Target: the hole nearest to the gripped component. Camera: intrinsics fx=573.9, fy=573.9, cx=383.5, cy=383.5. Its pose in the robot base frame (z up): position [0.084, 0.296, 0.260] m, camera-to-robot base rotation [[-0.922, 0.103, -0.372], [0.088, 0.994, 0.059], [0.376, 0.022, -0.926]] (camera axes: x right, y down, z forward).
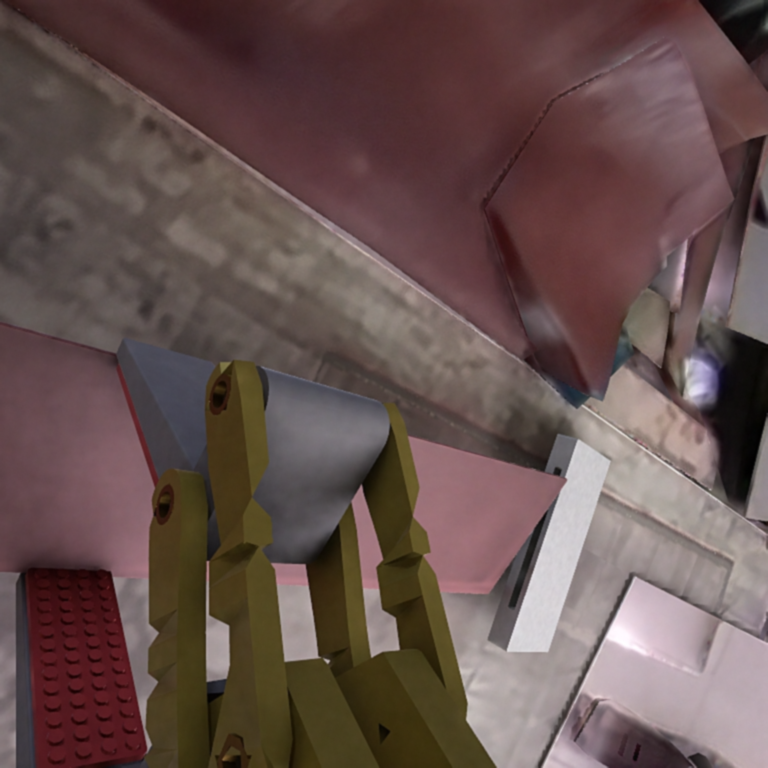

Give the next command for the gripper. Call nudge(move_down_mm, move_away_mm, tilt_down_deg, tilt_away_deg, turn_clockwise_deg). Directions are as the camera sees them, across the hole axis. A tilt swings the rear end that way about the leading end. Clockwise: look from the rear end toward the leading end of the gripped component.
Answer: nudge(-1.6, 0.5, -5, -8, -22)
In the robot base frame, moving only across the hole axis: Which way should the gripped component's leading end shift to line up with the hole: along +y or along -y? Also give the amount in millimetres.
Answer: 1.5 mm -y
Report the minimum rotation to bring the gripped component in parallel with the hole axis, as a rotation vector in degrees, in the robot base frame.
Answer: [-1, -8, -5]
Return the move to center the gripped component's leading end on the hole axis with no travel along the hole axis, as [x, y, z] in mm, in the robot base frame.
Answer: [-0.5, -1.5, -0.5]
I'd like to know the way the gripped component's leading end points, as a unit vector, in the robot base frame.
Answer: [-0.89, 0.35, -0.29]
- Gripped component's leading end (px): (526, 537)
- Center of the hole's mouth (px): (535, 536)
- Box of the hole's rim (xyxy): [507, 466, 562, 610]
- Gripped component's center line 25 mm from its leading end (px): (492, 532)
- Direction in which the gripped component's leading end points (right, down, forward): [0.74, 0.25, 0.62]
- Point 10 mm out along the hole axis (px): (525, 533)
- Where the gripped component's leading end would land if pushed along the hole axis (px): (535, 540)
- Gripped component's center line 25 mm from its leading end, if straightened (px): (500, 529)
